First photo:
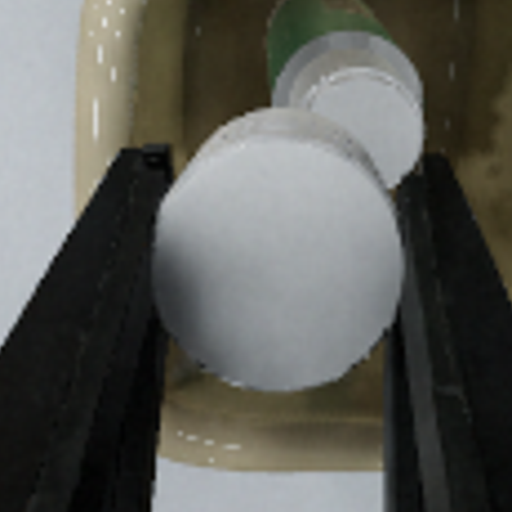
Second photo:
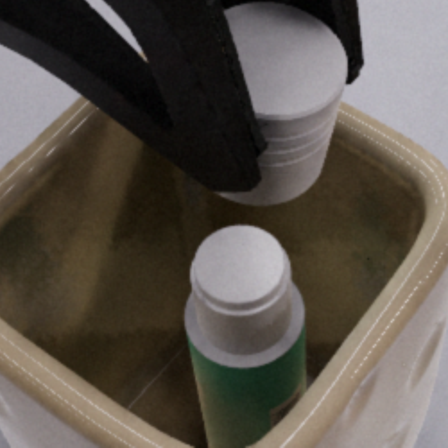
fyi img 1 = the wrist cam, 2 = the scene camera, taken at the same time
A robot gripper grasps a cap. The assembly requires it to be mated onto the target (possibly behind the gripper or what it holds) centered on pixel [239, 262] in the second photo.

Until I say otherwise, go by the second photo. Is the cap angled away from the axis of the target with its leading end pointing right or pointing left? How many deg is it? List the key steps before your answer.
Leading end at (256, 148)
20 mm back along its center line: (267, 76)
If it were straight, that would be at (251, 73)
The difference has a component of 16.3 px right
At about 6.02 px/mm, that's 16.3 / 6.02 = 2.7 mm
Its back end leans asin(2.7 / 20) = 8° that way, so its leading end points left
Final answer: 8° left
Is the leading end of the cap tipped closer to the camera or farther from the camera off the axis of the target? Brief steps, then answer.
If it were straight, the cap would be seen about 39° from end-on
It's seen about 37° from end-on
Its back end leans 39 - 37 = 2° closer to the camera, so its leading end points farther from the camera
Final answer: farther
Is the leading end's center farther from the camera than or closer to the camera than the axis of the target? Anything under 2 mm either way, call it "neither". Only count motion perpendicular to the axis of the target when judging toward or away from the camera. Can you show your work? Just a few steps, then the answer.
The second photo: leading end at (256, 148), target at (239, 262)
The first photo: leading end at (283, 209), target at (361, 138)
Let g be the gap along the axis, d the offset away from the second photo's camera, and s the offset to the right in the second photo
s ≈ 4.7 mm
In the second photo it looks 20.2 mm out along the axis: 0.54 g + 0.84 d - 0.02 s = 20.2
In the first photo it looks -12.1 mm across the axis (right is positive): -0.96 d - 0.27 s = -12.1
Solving: g = 20.0 mm, d = 11.3 mm
Final answer: farther
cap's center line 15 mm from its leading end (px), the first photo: (280, 240)
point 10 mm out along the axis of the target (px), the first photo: (369, 159)
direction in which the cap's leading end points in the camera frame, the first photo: [-0.02, -0.07, 1.00]
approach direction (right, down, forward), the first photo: [-0.07, -0.20, 0.98]
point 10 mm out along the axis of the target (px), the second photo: (236, 233)
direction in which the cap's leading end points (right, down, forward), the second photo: [-0.13, 0.59, 0.80]
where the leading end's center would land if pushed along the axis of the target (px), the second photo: (260, 212)
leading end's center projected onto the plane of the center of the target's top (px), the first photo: (279, 160)
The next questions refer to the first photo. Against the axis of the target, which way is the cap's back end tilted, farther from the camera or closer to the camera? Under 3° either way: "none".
closer
